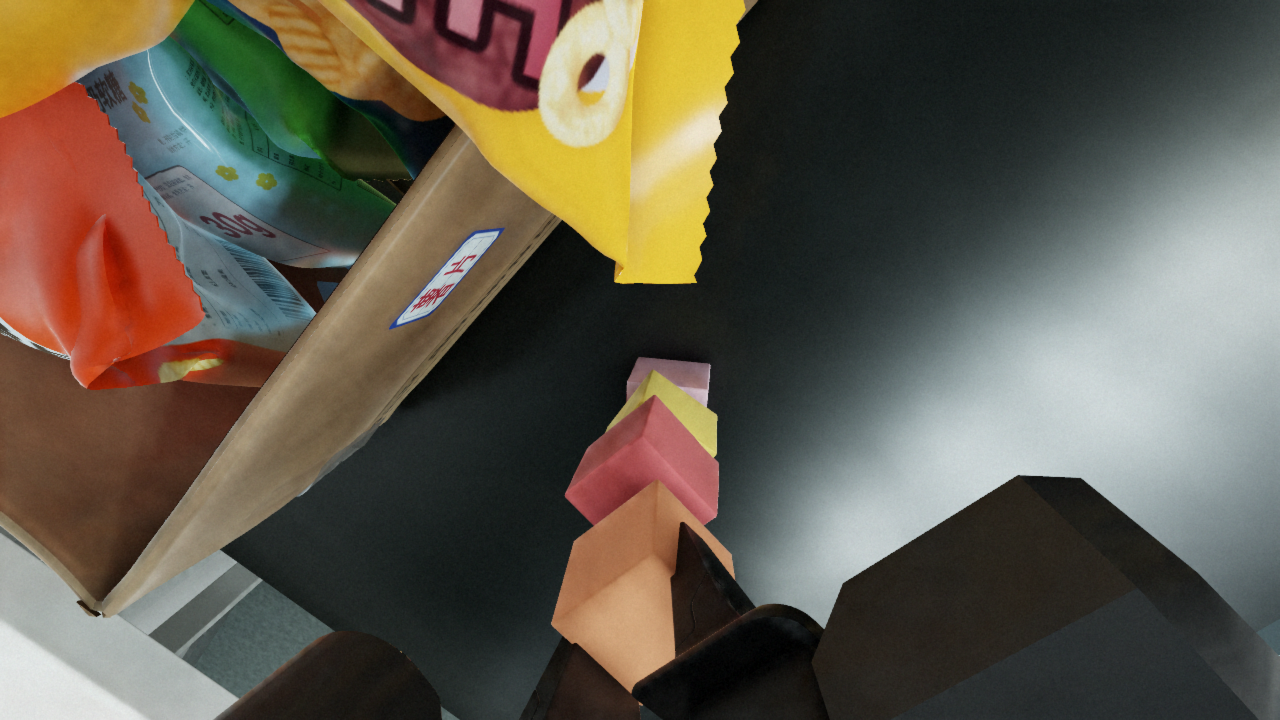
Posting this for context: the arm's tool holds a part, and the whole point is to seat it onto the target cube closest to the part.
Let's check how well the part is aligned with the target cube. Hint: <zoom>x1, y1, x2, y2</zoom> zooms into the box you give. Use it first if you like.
<zoom>450, 360, 810, 720</zoom>
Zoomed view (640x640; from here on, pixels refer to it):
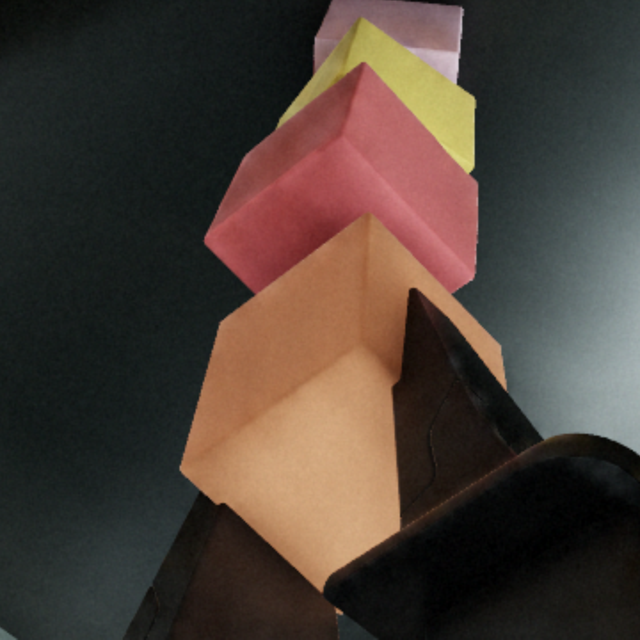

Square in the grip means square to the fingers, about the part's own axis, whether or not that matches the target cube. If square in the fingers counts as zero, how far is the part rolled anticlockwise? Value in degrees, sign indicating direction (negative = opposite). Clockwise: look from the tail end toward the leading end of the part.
+0.2

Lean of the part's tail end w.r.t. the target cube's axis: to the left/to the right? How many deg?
4.3 degrees right

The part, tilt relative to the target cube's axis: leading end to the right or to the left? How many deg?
4.3 degrees left

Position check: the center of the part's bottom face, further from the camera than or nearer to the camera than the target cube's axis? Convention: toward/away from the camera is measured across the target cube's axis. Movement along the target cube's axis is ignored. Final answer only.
Further

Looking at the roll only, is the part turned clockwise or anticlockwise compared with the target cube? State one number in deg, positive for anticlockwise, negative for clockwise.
-0.8

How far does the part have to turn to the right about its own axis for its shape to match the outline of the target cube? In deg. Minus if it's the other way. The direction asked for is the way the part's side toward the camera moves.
-0.8

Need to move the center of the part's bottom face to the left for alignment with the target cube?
Yes
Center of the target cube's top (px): [336, 260]
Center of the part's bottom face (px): [359, 333]
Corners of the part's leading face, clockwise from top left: [218, 321], [369, 207], [502, 344], [350, 447]
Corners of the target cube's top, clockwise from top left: [198, 241], [339, 132], [478, 279], [333, 377]
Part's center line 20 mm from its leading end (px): [354, 413]
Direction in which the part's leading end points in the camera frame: [0.06, -0.32, 0.95]
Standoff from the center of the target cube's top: 9.0 mm
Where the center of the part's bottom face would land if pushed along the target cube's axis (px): [365, 302]
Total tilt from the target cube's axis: 4.5 degrees
